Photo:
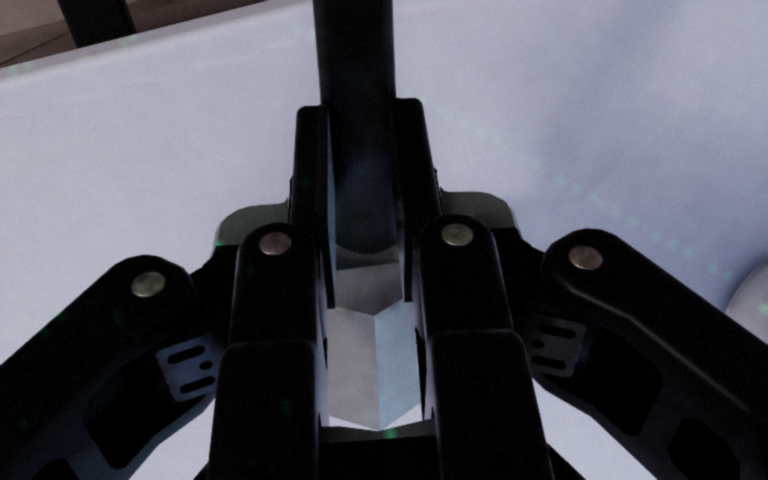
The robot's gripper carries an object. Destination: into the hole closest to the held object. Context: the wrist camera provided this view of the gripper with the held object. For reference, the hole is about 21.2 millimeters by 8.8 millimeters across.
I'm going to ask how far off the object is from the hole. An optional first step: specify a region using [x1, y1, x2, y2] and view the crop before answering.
[160, 10, 500, 350]
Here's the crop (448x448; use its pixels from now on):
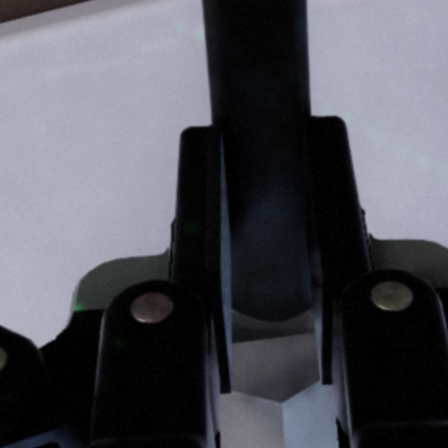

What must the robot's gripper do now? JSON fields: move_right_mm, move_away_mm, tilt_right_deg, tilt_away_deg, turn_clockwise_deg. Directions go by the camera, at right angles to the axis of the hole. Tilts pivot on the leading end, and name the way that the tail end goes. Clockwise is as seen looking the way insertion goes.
{"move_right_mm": -1.5, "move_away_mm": 1.7, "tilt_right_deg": 0, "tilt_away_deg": 0, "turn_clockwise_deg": -11}

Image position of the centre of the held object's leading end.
[272, 319]

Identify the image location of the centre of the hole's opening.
[264, 323]

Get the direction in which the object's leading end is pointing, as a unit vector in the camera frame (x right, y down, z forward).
[0.02, 0.78, 0.63]

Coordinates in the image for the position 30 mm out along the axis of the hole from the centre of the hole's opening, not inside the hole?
[255, 181]

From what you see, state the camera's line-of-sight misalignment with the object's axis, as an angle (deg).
50 degrees

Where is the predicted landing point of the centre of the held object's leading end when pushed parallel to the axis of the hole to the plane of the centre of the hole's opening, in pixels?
[273, 328]

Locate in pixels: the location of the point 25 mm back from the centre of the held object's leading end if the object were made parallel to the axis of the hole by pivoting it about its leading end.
[265, 201]
